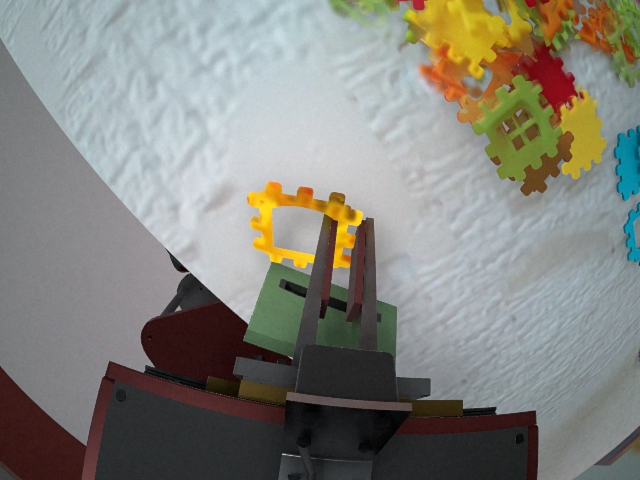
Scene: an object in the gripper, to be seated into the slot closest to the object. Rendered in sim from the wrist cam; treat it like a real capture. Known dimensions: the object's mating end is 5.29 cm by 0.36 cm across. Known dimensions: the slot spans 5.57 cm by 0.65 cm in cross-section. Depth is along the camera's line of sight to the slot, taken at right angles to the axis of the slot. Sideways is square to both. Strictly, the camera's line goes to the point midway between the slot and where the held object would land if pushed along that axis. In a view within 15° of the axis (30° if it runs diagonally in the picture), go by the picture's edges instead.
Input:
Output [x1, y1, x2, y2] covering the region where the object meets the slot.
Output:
[180, 120, 410, 350]
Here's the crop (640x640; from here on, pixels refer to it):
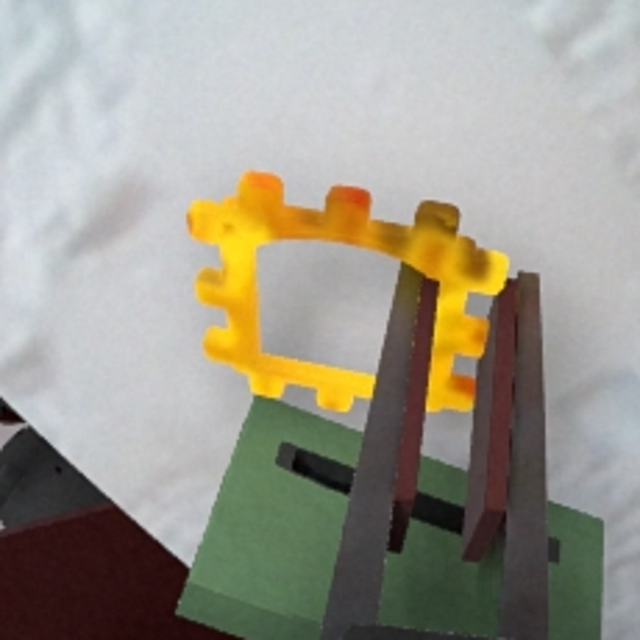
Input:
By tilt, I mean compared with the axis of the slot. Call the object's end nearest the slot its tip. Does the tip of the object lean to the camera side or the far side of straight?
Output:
It leans to the far side, by 8°.
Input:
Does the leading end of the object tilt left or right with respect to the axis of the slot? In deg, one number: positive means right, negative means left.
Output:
14
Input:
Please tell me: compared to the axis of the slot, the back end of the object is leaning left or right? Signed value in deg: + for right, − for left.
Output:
-14
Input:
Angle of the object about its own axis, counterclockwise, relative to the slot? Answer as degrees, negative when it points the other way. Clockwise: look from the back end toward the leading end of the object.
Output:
0
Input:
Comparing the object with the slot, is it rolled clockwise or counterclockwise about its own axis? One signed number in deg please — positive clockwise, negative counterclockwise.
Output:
0
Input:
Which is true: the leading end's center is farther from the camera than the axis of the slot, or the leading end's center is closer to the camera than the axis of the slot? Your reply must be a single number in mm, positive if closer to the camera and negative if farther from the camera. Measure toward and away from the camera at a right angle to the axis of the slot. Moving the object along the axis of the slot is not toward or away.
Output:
-4.7
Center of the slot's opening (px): (424, 507)
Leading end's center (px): (335, 405)
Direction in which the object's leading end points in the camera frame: [-0.08, 0.67, 0.73]
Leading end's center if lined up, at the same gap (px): (436, 491)
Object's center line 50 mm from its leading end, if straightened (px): (431, 222)
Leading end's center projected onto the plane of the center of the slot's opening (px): (325, 424)
